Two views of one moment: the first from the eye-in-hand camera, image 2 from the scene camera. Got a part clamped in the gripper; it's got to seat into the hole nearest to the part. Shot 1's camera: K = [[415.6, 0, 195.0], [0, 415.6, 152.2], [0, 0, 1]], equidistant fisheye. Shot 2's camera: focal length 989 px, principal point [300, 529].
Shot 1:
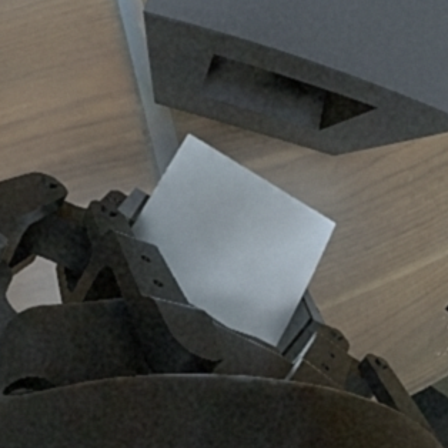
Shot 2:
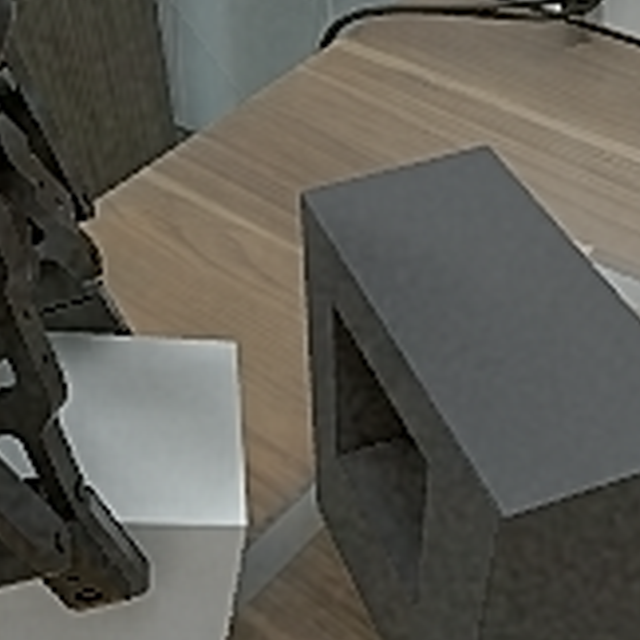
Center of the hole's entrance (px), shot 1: [277, 99]
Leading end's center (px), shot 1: [240, 193]
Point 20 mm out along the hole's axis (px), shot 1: [266, 142]
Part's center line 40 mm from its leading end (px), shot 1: [195, 274]
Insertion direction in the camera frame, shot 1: [0.27, -0.96, 0.10]
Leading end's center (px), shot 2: [229, 503]
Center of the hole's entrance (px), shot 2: [375, 459]
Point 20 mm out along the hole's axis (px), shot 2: [311, 479]
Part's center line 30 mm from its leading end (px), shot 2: [125, 499]
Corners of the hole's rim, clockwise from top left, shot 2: [332, 301], [428, 464], [416, 610], [336, 456]
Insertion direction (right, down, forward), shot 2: [0.94, -0.30, 0.17]
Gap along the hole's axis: 44 mm
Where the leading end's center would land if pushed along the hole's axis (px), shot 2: [369, 460]
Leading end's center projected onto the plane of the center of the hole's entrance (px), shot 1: [264, 98]

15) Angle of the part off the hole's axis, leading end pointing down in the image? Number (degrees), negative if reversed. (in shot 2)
19

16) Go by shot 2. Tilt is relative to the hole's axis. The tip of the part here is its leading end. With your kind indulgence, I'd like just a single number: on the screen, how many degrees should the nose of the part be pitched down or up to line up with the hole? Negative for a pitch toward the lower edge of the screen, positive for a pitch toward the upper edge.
+19°

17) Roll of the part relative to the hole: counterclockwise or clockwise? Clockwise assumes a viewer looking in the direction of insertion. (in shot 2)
Clockwise

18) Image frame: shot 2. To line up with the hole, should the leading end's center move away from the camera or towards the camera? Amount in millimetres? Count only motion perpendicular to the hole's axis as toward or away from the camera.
Towards, 7 mm

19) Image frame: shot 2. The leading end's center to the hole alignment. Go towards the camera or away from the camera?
Towards

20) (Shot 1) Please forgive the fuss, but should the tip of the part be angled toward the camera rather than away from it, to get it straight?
Yes
